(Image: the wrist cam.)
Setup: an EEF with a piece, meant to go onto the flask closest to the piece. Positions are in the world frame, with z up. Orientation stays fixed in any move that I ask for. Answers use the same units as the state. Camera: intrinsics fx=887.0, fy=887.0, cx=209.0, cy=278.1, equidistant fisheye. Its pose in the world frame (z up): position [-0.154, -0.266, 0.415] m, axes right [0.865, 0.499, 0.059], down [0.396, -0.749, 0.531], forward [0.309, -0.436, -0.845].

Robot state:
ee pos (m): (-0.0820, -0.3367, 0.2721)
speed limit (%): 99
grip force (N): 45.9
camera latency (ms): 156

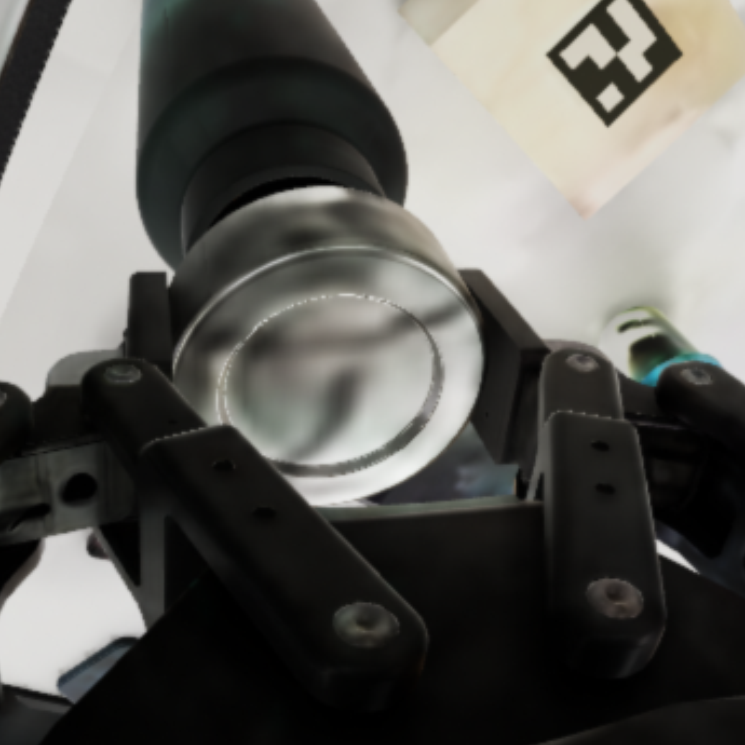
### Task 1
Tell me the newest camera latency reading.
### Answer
156 ms
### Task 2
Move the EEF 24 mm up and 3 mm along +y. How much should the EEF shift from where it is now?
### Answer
(0.0000, 0.0030, 0.0240)
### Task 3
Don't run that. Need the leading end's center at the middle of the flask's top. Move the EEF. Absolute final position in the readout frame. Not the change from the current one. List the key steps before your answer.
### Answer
Now at (-0.0820, -0.3367, 0.2721)
Move by (0.0036, -0.0037, -0.0287)
x: -0.0820 + 0.0036 = -0.0784
y: -0.3367 - 0.0037 = -0.3404
z: 0.2721 - 0.0287 = 0.2434
Answer: (-0.0784, -0.3404, 0.2434)
